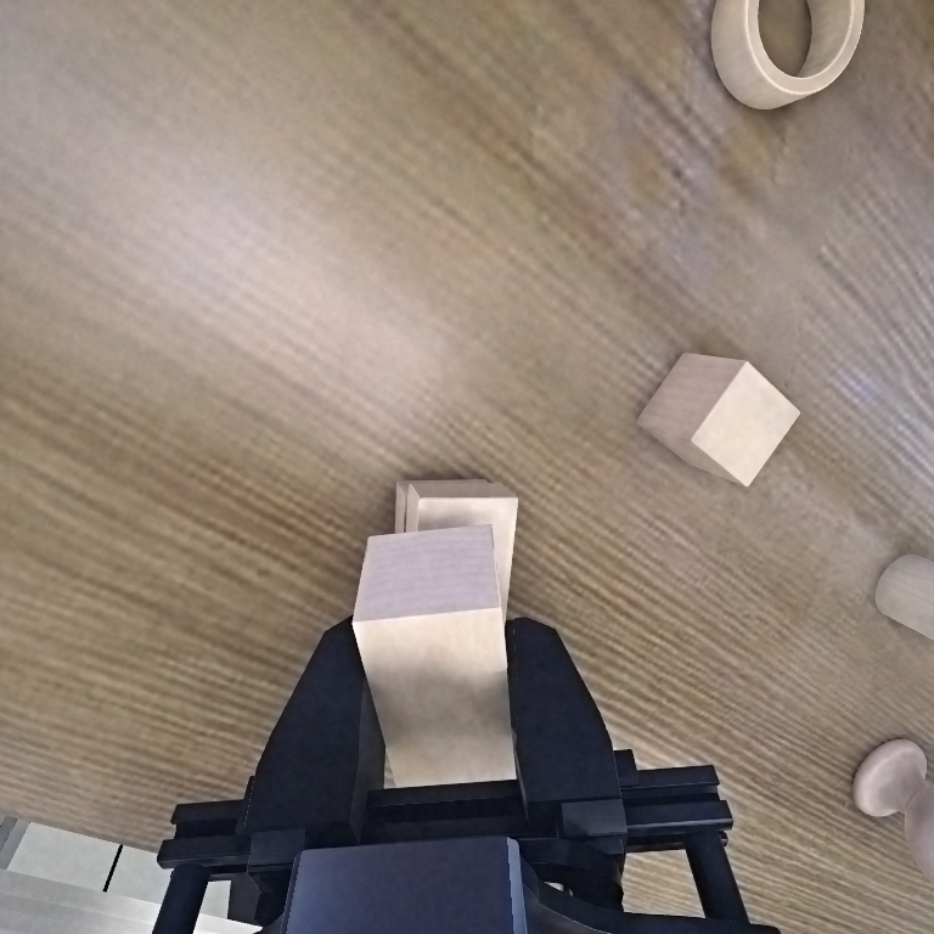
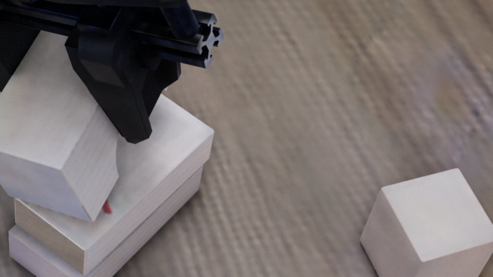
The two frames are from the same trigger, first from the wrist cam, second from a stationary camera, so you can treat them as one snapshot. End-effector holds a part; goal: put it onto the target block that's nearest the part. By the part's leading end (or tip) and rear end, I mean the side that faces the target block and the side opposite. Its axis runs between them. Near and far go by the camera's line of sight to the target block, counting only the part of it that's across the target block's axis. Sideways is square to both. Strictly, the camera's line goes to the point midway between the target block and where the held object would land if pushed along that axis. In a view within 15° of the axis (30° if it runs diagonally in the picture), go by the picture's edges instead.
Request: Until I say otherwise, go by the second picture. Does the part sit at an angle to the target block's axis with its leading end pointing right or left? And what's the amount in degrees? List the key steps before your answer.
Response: Leading end at [99, 123]
20 mm back along its center line: [78, 84]
If it were straight, that would be at [102, 79]
The difference has a component of 23.7 px left
At about 3.55 px/mm, that's 23.7 / 3.55 = 6.7 mm
Its rear end leans asin(6.7 / 20) = 20° that way, so its leading end points right
Answer: 20° right
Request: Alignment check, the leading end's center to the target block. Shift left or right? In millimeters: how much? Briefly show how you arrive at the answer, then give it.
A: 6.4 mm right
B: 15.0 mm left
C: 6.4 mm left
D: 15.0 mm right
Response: Leading end at [99, 123], target block at [118, 161]
Gap along the axis ≈ 12.0 mm
Pushed straight on, it lands at [98, 147]
Its miss has a component of 21.1 px left
Scale that way ≈ 3.29 px/mm
Offset = 21.1 / 3.29 = 6.4 mm
Answer: A
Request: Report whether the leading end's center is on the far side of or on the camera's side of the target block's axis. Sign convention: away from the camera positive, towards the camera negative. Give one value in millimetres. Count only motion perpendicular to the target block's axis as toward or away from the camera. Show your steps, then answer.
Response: The second picture: leading end at [99, 123], target block at [118, 161]
The first picture: leading end at [445, 624], target block at [461, 600]
Let g be the gap along the axis, d the offset away from the second picture's camera, and s the offset to the right in the second picture
s ≈ -6.4 mm
In the second picture it looks 10.7 mm out along the axis: 0.6 g + 0.8 d + 0.01 s = 10.7
In the first picture it looks 3.2 mm out along the axis: 0.53 g - 0.84 d - 0.1 s = 3.2
Solving: g = 12.0 mm, d = 4.5 mm
Answer: +4.5
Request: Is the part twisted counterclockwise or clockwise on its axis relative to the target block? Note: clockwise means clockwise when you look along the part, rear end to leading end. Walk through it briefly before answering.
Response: Across its leading end, its midline runs from [50, 209] to [145, 44]
Matched to the target block, that would run from [31, 201] to [163, 50]
So it's rolled about 13° counterclockwise
Answer: counterclockwise
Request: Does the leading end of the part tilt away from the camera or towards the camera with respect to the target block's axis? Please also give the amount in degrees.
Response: 5° away
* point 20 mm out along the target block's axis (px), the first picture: [483, 636]
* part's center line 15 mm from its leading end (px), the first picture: [445, 670]
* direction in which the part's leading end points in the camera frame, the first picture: [-0.03, -0.50, 0.87]
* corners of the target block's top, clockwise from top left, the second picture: [11, 194], [146, 81], [217, 130], [86, 251]
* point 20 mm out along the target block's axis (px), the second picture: [122, 120]
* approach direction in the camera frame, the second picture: [-0.14, 0.61, 0.78]
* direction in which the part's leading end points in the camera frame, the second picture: [0.19, 0.54, 0.82]
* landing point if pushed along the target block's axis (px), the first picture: [434, 603]
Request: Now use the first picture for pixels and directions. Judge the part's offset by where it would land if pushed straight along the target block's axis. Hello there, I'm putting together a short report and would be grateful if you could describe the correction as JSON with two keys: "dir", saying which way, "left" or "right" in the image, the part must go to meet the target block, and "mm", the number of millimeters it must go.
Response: {"dir": "right", "mm": 7.0}
